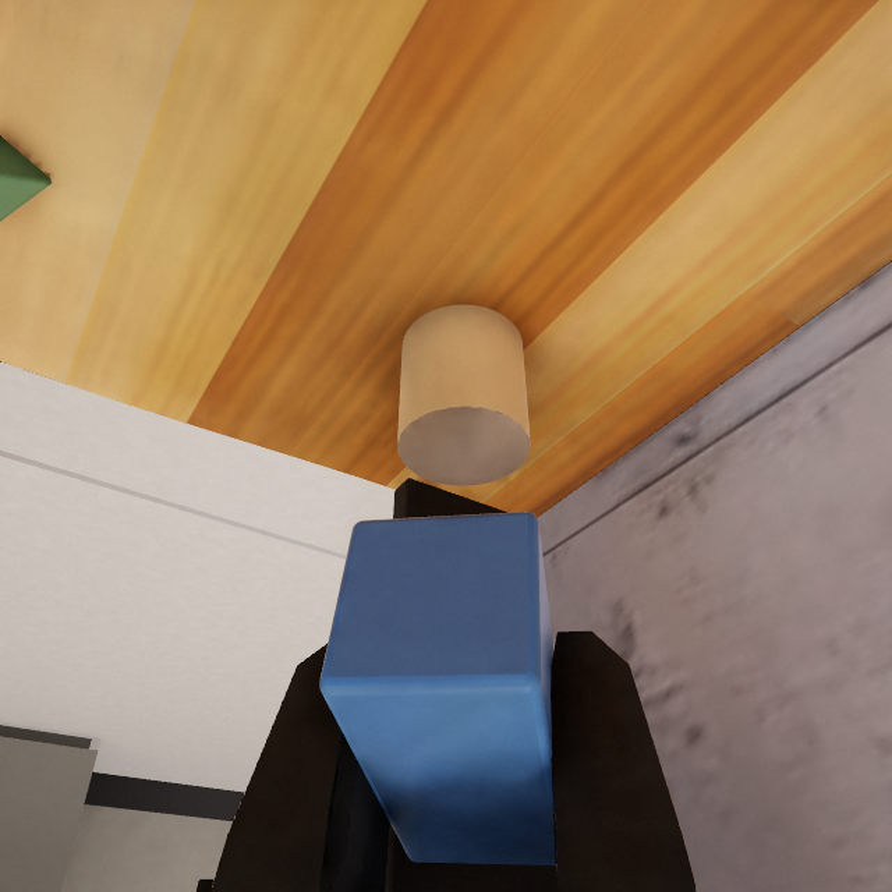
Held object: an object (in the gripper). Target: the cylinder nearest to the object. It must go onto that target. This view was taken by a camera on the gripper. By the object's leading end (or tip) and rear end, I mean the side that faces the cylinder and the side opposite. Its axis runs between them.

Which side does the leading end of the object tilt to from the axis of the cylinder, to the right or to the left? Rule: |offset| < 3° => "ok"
right
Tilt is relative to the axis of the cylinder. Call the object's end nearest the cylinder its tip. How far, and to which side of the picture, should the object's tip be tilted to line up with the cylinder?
4° to the left
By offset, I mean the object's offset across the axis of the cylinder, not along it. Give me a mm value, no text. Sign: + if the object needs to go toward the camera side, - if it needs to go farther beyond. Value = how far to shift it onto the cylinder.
-3
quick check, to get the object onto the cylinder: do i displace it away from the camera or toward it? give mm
away from the camera, 3 mm
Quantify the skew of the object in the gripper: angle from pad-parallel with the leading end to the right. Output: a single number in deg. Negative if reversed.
0
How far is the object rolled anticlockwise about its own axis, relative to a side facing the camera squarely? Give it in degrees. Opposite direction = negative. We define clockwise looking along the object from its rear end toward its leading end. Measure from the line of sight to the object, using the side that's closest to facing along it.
+10
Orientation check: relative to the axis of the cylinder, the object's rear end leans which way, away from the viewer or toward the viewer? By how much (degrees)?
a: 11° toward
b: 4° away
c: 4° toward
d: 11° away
a
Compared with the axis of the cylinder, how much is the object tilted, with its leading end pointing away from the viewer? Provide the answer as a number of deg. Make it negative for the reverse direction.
+11
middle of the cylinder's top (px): (463, 449)
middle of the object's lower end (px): (470, 627)
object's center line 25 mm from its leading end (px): (461, 765)
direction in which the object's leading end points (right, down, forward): [0.08, -0.66, 0.74]
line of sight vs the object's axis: 55°
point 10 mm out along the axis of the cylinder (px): (464, 488)
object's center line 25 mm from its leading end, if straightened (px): (473, 777)
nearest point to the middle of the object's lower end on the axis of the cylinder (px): (466, 635)
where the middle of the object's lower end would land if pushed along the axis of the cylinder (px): (467, 439)
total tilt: 12°
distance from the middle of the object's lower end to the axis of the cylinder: 4 mm
